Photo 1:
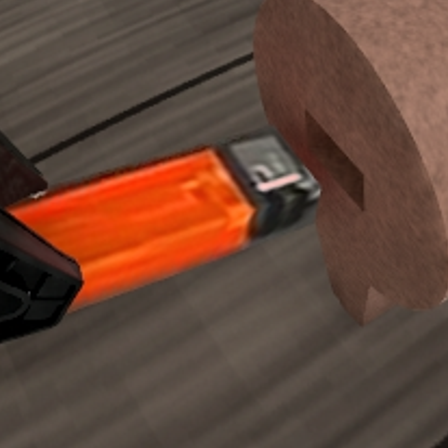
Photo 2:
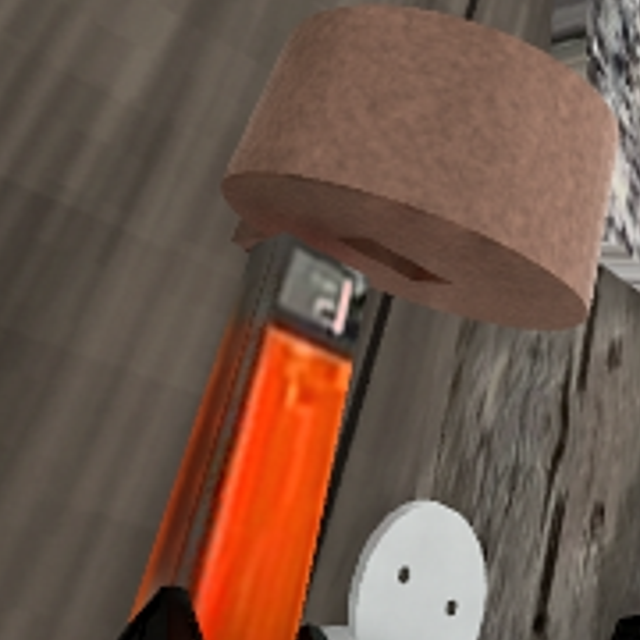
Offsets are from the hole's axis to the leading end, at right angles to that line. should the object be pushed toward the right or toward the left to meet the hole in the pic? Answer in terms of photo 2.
toward the right
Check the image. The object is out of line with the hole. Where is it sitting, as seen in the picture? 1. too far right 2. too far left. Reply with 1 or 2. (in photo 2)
2
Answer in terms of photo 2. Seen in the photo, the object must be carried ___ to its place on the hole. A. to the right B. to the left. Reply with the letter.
A
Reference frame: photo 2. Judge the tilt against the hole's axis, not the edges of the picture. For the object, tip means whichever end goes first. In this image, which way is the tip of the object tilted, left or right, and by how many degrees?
Left, 6.1 degrees
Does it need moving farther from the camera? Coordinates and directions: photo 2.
No.
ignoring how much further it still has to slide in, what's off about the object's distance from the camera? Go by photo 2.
it's too far
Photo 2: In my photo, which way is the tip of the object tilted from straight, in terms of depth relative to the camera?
Away from the camera
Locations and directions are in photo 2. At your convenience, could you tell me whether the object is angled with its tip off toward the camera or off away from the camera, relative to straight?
Away
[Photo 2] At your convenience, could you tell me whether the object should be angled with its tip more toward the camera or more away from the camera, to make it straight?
Toward
